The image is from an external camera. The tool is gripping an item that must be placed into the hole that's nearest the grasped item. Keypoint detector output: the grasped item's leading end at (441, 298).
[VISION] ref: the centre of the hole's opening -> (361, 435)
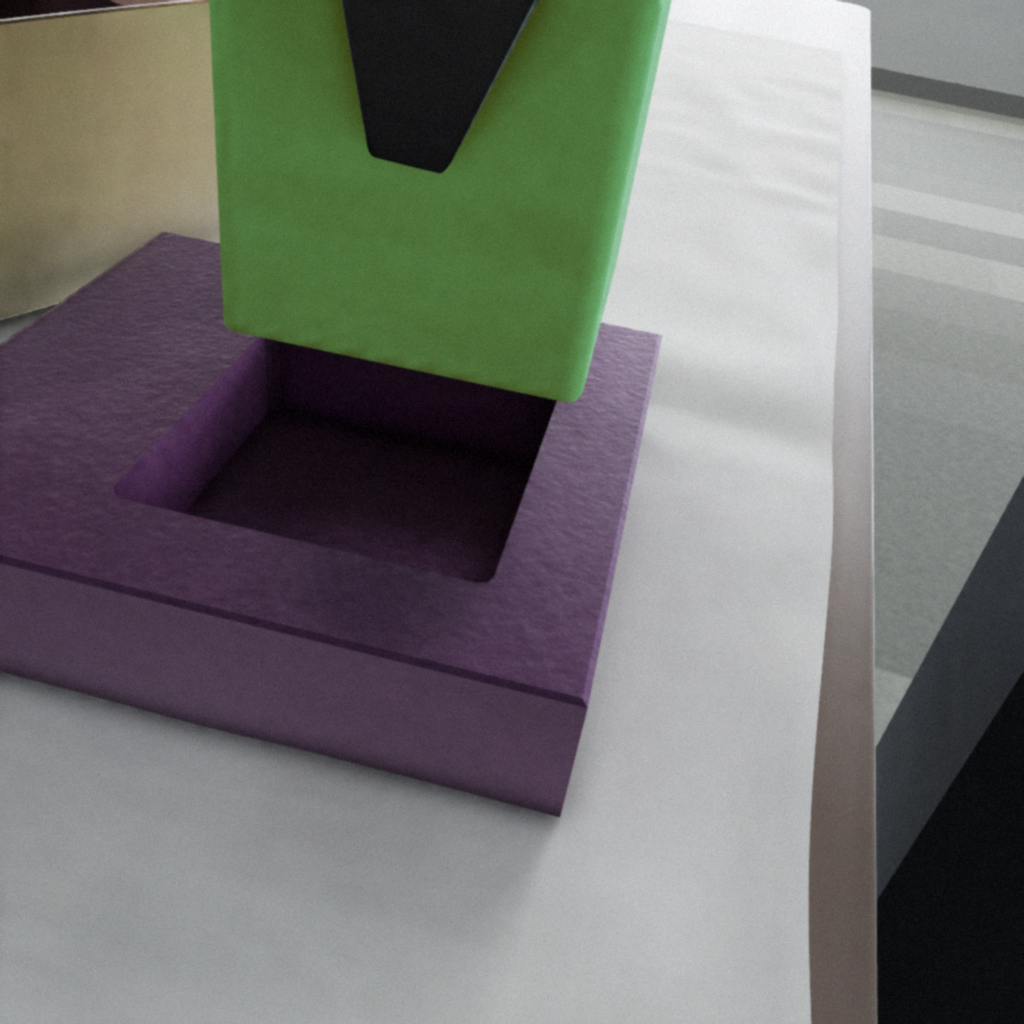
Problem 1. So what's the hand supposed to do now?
Move the item 12.7 mm left and 22.8 mm towards the camera. Then push it straight in.

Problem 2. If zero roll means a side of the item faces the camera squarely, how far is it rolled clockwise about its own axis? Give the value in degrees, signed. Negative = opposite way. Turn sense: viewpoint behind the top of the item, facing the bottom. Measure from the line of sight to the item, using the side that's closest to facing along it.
+11.5
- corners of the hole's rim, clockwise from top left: (268, 326), (560, 389), (490, 586), (105, 494)
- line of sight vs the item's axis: 65.5°
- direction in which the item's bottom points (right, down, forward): [-0.14, 0.79, 0.59]

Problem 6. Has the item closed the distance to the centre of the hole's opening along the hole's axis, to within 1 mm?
no
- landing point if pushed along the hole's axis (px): (434, 376)
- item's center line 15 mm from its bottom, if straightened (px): (447, 220)
